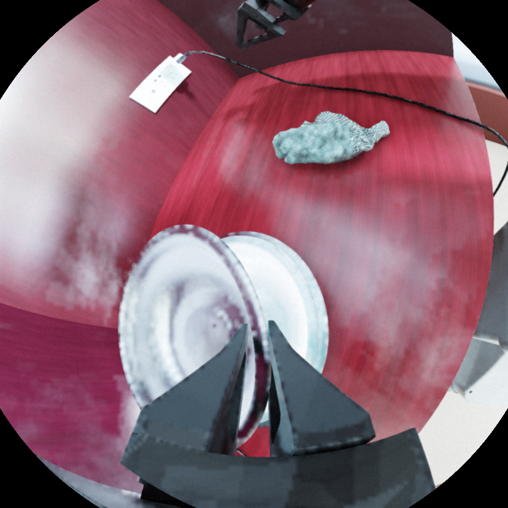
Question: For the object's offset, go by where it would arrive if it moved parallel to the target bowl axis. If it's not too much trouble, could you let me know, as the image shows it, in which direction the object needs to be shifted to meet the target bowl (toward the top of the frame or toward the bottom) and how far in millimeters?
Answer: Toward the top of the frame, 7.7 mm

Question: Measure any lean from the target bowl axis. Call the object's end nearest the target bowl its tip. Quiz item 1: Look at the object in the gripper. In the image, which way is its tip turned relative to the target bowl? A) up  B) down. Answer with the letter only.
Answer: A

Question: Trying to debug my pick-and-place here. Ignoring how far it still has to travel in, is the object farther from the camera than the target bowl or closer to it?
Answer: Farther

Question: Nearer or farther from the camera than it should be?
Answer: farther
